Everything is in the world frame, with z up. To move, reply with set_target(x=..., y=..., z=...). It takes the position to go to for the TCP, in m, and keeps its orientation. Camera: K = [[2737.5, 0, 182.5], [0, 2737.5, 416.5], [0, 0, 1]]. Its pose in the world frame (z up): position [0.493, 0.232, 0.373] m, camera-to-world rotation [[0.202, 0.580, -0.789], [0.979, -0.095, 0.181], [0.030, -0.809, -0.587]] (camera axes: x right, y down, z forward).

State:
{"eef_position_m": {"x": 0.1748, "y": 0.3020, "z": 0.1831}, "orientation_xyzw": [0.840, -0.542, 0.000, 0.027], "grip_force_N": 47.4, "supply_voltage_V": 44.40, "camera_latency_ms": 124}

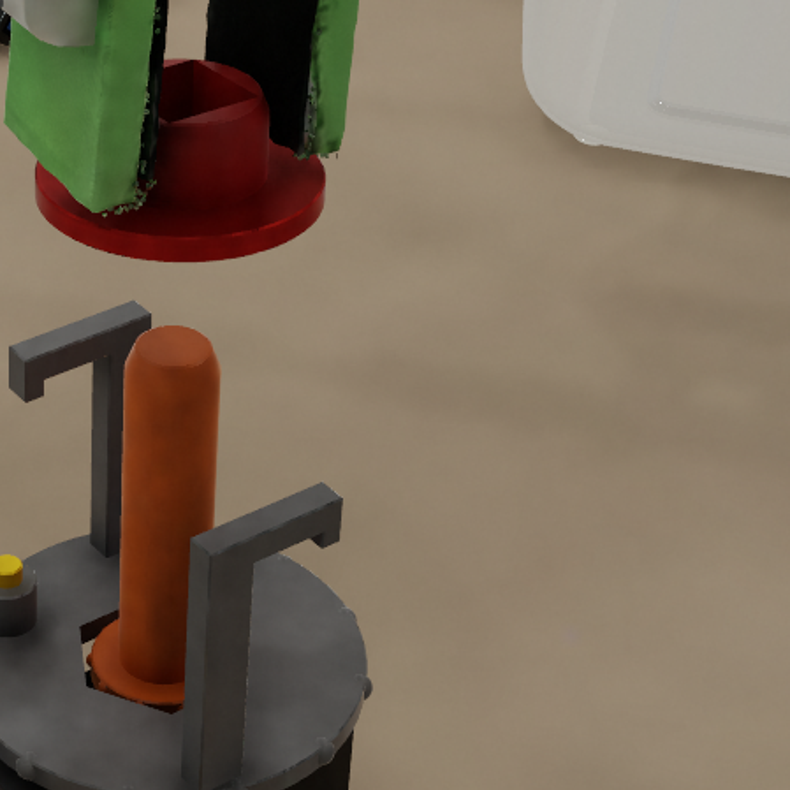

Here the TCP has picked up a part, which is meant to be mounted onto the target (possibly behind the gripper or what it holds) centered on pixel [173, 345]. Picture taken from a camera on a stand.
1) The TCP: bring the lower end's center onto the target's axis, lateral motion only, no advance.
set_target(x=0.1744, y=0.3018, z=0.1831)
